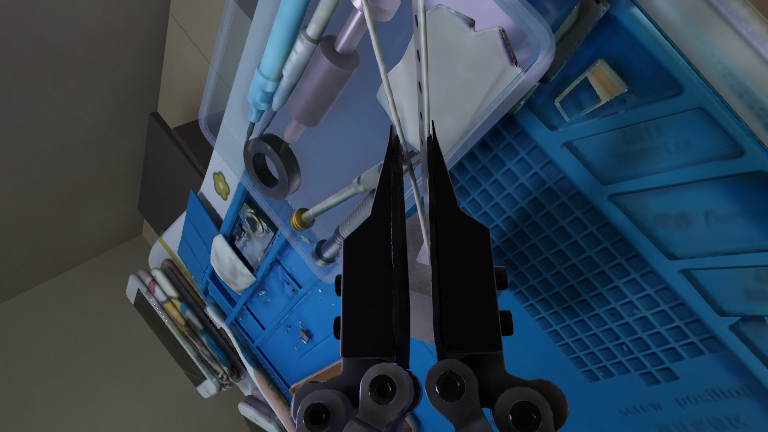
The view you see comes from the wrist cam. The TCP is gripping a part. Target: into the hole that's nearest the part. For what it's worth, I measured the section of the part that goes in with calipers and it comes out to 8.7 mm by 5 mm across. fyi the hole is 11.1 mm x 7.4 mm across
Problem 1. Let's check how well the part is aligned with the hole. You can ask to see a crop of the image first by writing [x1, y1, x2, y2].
[390, 180, 510, 300]
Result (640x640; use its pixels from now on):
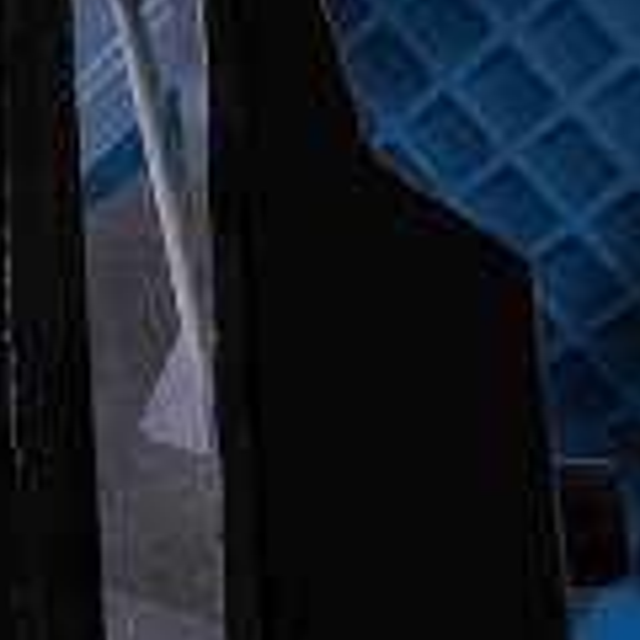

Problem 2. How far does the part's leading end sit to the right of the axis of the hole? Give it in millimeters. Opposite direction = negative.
-0.2

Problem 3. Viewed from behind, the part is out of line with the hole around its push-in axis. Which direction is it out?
Counterclockwise

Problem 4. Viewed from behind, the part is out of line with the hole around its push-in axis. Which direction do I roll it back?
Clockwise

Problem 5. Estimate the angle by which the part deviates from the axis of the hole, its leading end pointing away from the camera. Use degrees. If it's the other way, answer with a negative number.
-11.6

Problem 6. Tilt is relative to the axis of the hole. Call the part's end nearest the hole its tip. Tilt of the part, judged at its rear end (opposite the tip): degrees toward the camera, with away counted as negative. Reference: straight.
-11.6°

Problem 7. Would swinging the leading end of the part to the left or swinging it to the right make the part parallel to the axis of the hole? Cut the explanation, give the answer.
Left

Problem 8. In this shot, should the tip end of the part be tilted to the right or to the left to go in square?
It should be tilted to the left.

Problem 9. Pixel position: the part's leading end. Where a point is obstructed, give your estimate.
[215, 358]

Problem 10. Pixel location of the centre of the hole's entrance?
[220, 378]

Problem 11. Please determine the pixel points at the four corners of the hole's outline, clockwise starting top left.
[195, 294], [303, 323], [246, 467], [136, 434]

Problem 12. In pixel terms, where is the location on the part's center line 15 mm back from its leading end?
[189, 188]

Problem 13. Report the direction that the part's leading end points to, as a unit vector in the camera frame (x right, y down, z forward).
[0.17, 0.72, 0.67]

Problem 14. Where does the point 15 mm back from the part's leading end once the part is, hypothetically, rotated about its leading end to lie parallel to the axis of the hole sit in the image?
[200, 226]

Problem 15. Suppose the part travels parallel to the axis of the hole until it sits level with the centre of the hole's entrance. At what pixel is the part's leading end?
[216, 376]

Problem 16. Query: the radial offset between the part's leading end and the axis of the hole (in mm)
0.3 mm
